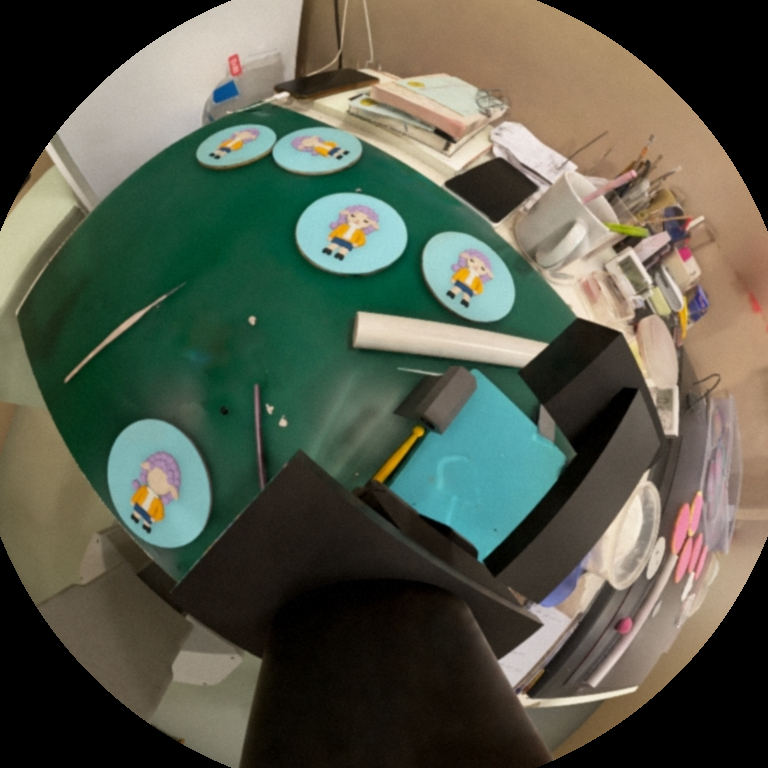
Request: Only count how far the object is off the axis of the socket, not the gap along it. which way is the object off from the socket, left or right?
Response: left
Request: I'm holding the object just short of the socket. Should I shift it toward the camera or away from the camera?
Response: I should shift it toward the camera.
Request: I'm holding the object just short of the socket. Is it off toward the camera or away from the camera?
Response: It's off away from the camera.
